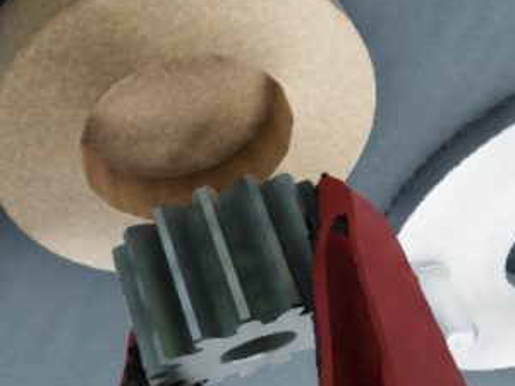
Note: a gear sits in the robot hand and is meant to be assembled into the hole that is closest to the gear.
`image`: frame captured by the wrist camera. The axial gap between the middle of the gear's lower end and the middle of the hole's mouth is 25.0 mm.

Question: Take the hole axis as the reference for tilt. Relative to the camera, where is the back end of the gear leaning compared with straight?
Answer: Away from the camera
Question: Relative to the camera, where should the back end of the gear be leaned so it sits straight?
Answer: Toward the camera
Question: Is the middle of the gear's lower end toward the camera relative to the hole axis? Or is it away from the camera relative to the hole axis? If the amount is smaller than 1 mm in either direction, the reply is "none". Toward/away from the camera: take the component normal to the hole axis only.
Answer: none
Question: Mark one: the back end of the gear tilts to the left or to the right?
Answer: right
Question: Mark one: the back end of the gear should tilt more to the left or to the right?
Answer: left
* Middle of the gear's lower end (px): (215, 226)
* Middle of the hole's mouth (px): (188, 144)
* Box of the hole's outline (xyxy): [78, 54, 292, 220]
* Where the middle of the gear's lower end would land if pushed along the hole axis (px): (189, 144)
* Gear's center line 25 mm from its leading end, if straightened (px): (247, 328)
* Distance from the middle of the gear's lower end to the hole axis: 0 mm
